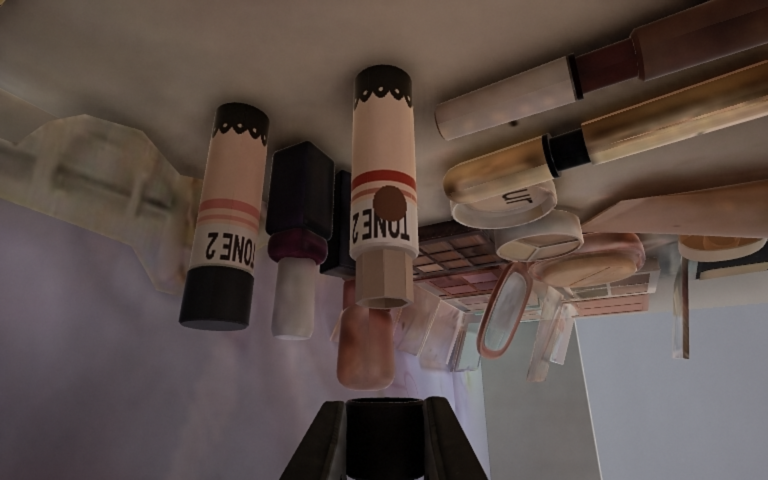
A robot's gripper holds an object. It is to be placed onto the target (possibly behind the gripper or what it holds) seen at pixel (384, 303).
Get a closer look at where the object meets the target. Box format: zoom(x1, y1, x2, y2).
zoom(230, 200, 510, 480)
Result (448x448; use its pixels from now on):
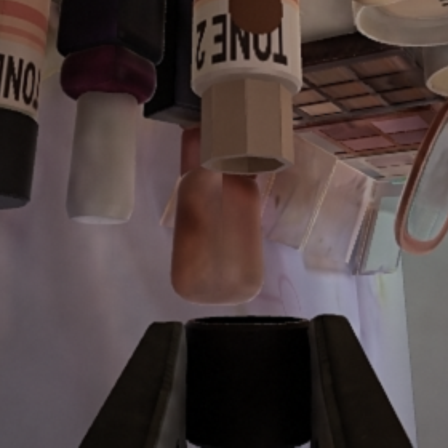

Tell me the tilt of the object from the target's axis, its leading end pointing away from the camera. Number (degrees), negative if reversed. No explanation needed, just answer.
-5

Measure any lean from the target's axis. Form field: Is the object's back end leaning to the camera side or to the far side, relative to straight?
The back end leans 5° to the far side.

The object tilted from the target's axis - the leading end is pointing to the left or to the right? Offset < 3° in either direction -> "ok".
ok
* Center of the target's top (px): (247, 165)
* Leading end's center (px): (248, 319)
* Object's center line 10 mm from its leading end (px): (248, 391)
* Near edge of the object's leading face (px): (248, 325)
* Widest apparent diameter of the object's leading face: 129 px
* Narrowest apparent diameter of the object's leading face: 10 px
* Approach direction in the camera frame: [-0.01, -0.93, 0.36]
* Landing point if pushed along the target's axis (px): (247, 167)
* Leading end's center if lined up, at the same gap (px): (248, 319)
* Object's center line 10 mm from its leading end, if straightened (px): (248, 392)
